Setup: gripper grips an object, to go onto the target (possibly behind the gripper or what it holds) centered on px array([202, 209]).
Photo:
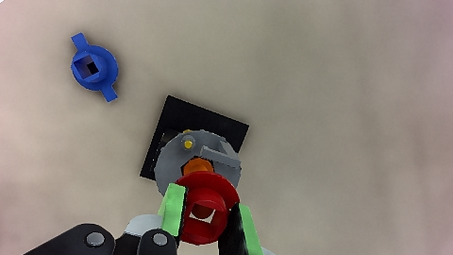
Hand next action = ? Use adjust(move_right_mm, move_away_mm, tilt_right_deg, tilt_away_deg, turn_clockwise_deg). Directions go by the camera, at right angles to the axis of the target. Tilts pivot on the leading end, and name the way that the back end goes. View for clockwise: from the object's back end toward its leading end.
adjust(0.2, 2.1, 0, 0, 0)

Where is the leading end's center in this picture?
[202, 206]

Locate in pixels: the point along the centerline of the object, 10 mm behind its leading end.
[203, 215]

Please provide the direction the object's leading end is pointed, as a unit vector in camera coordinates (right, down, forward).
[-0.11, -0.18, 0.98]

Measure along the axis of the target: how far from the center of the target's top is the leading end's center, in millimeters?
0 mm

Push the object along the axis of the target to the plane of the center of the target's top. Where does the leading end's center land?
[202, 206]
